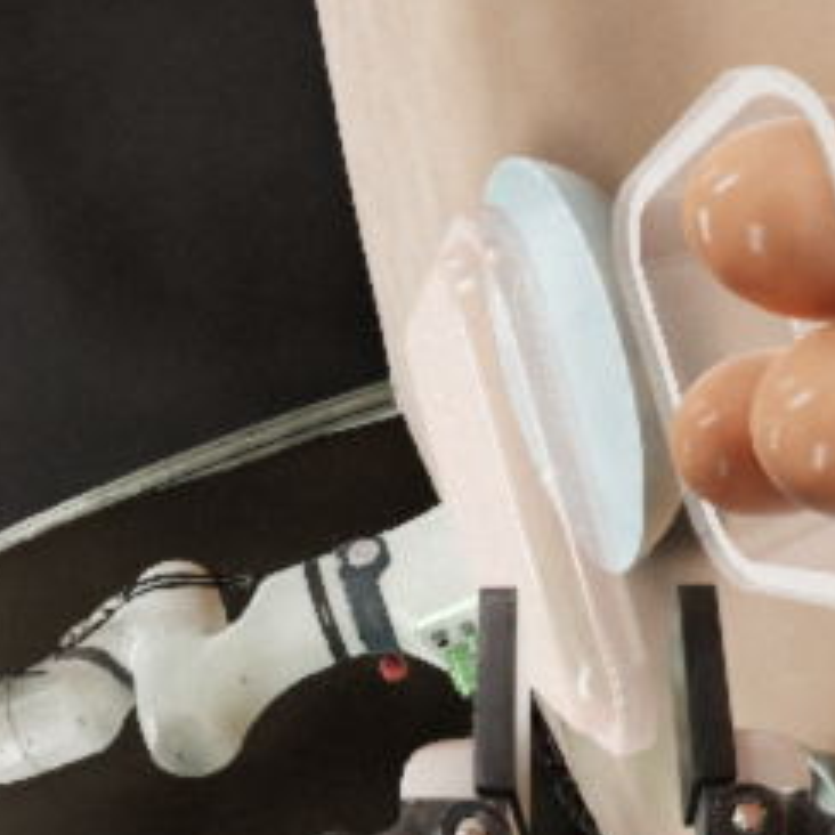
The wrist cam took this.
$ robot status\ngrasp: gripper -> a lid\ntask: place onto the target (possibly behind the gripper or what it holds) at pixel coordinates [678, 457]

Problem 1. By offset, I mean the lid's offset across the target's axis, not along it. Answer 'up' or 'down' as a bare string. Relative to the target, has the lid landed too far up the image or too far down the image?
up
